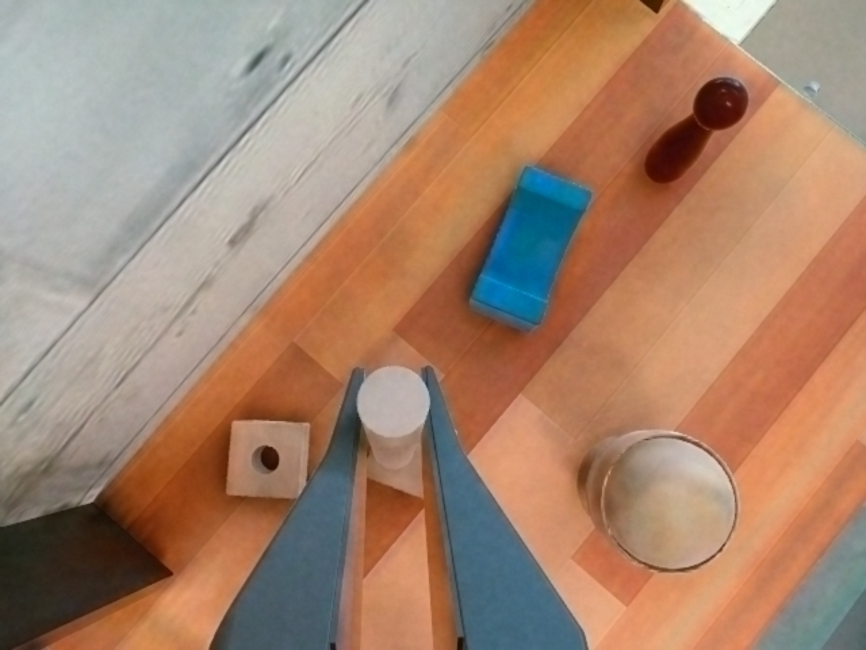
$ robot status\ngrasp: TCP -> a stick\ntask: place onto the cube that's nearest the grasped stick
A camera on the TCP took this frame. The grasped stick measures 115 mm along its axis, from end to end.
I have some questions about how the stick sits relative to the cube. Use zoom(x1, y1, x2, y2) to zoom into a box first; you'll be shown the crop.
zoom(310, 350, 500, 540)
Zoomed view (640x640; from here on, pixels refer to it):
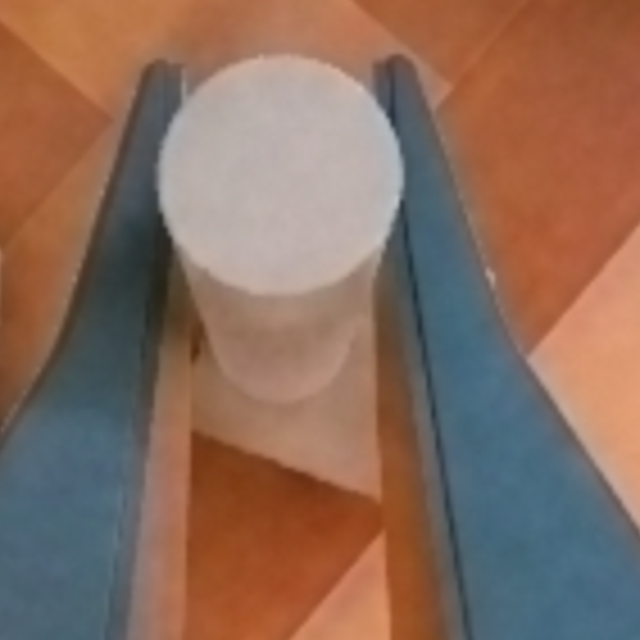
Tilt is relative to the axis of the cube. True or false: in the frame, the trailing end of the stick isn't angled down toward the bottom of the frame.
True
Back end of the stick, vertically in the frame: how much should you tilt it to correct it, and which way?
9°, down
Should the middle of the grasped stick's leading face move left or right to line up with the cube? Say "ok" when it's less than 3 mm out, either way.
right
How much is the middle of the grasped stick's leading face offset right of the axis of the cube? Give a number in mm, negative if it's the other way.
-5
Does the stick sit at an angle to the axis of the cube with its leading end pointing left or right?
left
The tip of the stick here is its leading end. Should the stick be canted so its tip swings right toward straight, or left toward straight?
Right
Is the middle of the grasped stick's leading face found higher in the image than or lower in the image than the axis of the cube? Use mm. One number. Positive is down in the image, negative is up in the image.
-3
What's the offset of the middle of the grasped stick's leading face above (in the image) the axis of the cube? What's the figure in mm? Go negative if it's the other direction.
3
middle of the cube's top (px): (333, 350)
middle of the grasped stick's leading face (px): (281, 331)
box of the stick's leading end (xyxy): [211, 261, 351, 402]
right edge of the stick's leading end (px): (351, 331)
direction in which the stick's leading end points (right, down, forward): [-0.04, 0.27, 0.96]
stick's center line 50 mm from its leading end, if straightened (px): (243, 366)
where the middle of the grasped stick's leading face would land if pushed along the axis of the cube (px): (286, 327)
